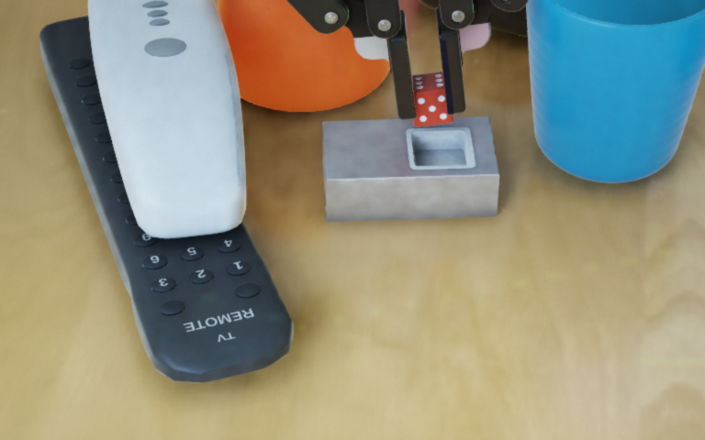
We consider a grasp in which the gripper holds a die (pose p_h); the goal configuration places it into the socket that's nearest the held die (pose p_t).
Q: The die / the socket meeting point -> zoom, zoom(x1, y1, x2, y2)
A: zoom(370, 40, 510, 180)
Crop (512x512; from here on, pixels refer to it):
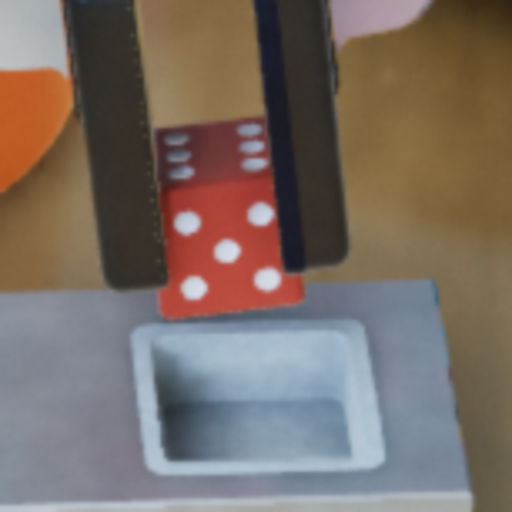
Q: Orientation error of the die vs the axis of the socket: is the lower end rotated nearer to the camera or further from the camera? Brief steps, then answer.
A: Lower end at [228, 281]
10 mm back along its center line: [220, 197]
If it were straight, that would be at [232, 205]
The difference has a component of 9.1 px further from the camera
At about 5.85 px/mm, that's 9.1 / 5.85 = 1.6 mm
Its back end leans asin(1.6 / 10) = 9° that way, so its lower end points nearer to the camera
Answer: nearer
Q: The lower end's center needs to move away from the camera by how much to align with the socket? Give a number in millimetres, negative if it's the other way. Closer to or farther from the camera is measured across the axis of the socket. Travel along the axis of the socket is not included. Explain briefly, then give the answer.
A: Lower end at [228, 281], socket at [256, 395]
Gap along the axis ≈ 10.1 mm
Pushed straight in, it lands at [225, 356]
Its miss has a component of 37.8 px further from the camera
Scale that way ≈ 5.96 px/mm
Offset = 37.8 / 5.96 = 6.3 mm
Answer: -6.3
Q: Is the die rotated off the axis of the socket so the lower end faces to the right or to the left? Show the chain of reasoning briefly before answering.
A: Lower end at [228, 281]
10 mm back along its center line: [220, 197]
If it were straight, that would be at [232, 205]
The difference has a component of 12.3 px to the left
At about 9.58 px/mm, that's 12.3 / 9.58 = 1.3 mm
Its back end leans asin(1.3 / 10) = 7° that way, so its lower end points to the right
Answer: right
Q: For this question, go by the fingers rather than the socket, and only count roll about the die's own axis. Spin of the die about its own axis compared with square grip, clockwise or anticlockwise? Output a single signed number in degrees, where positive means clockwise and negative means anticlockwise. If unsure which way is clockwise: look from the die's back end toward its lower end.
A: -2
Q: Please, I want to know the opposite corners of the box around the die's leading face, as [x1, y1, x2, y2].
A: [152, 238, 307, 324]
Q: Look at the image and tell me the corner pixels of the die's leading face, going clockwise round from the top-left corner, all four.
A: [152, 255], [295, 238], [307, 307], [161, 324]
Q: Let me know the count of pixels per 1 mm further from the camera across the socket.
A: 6.0
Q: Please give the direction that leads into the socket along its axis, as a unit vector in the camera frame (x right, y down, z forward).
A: [0.00, 0.75, 0.66]
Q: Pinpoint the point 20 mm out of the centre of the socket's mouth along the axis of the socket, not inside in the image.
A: [263, 244]
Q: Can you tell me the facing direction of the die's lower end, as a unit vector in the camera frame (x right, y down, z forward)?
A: [0.12, 0.84, 0.52]
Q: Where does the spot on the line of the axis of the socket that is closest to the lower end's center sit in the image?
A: [260, 320]
